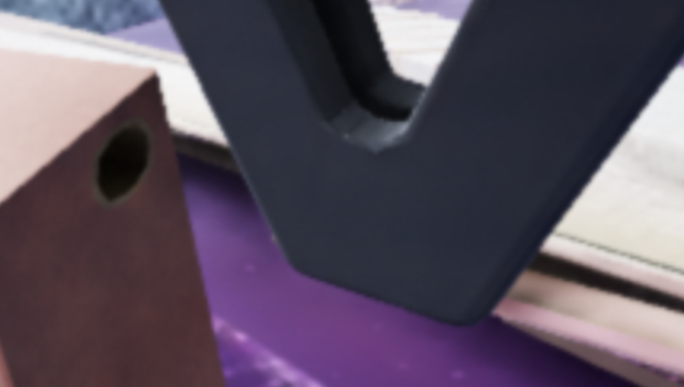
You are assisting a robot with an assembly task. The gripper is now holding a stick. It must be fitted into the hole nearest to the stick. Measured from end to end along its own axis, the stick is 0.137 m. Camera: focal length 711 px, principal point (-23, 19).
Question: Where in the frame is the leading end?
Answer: (283, 222)

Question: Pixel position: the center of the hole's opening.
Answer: (124, 162)

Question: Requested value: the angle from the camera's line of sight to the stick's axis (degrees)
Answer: 70

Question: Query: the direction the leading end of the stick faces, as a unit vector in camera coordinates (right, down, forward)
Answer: [-0.70, -0.10, 0.71]

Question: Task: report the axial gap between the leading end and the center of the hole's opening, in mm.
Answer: 18

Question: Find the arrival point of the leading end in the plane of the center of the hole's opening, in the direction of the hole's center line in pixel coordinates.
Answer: (126, 179)

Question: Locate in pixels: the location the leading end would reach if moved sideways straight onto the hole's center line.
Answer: (282, 201)

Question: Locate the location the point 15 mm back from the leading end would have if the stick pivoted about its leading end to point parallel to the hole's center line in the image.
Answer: (473, 274)

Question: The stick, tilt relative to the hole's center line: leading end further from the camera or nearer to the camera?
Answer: Nearer

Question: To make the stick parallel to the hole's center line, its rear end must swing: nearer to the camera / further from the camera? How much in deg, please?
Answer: 3° nearer

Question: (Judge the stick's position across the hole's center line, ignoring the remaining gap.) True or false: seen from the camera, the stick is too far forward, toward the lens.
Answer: False

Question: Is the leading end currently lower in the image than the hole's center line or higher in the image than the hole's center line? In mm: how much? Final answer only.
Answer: 2 mm lower

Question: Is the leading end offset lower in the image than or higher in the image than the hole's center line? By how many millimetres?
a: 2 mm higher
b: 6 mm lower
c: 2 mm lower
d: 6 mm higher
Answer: c

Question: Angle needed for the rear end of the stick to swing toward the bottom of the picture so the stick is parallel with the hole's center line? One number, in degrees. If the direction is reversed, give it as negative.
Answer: -2

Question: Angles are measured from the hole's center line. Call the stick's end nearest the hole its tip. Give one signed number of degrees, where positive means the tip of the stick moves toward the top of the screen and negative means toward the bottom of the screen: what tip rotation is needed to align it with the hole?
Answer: -2
